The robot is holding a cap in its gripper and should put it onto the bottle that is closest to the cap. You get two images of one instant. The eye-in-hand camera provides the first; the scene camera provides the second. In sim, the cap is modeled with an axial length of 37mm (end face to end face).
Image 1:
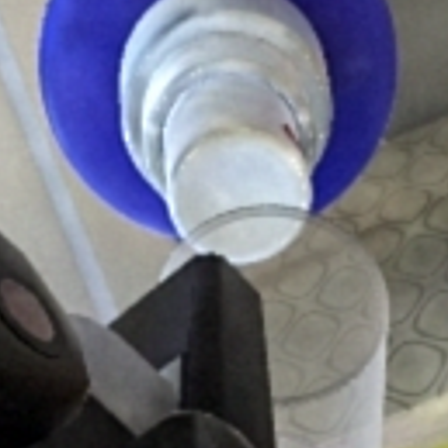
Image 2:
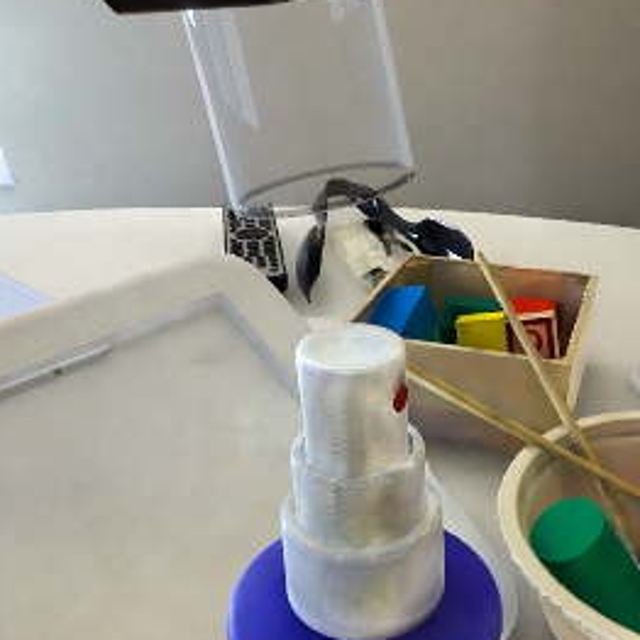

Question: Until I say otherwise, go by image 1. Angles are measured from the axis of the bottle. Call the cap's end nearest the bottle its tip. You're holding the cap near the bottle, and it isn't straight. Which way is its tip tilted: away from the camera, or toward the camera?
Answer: toward

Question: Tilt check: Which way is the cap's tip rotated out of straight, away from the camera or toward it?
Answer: The tip is rotated 6° toward the camera.

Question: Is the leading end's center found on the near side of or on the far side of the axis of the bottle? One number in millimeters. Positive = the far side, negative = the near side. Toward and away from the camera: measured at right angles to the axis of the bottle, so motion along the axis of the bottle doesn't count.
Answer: 3.9

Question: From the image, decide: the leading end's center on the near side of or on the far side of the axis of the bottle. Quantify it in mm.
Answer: far side, 3.9 mm
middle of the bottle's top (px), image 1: (240, 198)
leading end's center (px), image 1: (272, 308)
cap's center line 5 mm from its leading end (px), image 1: (269, 333)
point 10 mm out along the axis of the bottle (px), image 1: (245, 229)
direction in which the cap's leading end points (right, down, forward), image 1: [0.05, -0.57, 0.82]
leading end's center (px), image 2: (324, 190)
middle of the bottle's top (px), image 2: (350, 344)
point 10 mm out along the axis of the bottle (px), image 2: (347, 279)
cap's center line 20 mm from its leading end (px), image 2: (284, 10)
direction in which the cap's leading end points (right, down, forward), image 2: [0.17, 0.86, 0.49]
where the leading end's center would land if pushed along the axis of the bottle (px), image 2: (334, 355)
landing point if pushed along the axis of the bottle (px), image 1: (258, 229)

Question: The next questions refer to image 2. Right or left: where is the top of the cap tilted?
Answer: left
